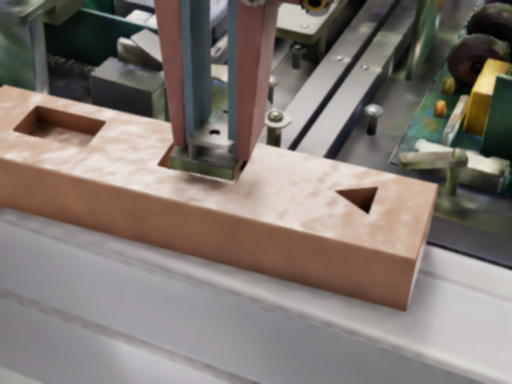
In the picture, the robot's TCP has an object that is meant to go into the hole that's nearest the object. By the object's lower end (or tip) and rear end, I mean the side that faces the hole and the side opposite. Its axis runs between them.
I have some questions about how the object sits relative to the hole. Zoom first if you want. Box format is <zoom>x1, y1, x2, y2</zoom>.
<zoom>140, 80, 300, 240</zoom>
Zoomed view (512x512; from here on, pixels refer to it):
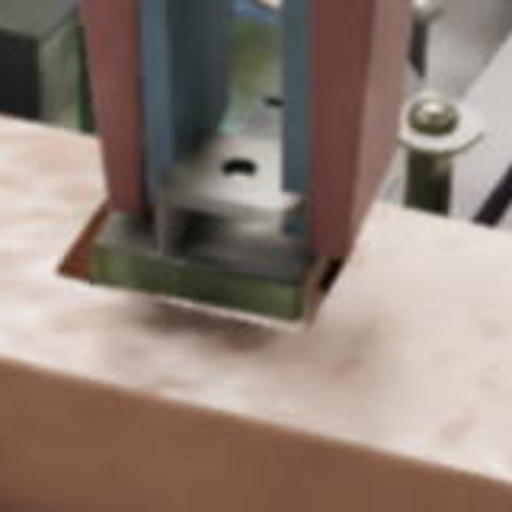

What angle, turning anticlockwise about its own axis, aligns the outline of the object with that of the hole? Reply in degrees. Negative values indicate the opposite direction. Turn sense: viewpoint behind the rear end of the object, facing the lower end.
-3

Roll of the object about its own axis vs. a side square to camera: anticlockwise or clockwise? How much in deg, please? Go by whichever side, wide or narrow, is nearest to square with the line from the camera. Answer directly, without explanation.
17° clockwise

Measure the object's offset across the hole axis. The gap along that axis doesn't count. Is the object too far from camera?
No

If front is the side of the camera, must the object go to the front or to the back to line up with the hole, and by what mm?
To the back, 8.6 mm.
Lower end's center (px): (212, 269)
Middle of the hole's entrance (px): (207, 256)
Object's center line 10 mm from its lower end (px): (213, 192)
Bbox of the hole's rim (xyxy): [51, 183, 359, 334]
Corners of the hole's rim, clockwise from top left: (115, 183), (359, 239), (304, 334), (51, 274)
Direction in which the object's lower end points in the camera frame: [-0.05, 0.80, 0.60]

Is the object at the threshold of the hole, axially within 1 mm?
No
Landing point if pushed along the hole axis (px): (211, 303)
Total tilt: 1°
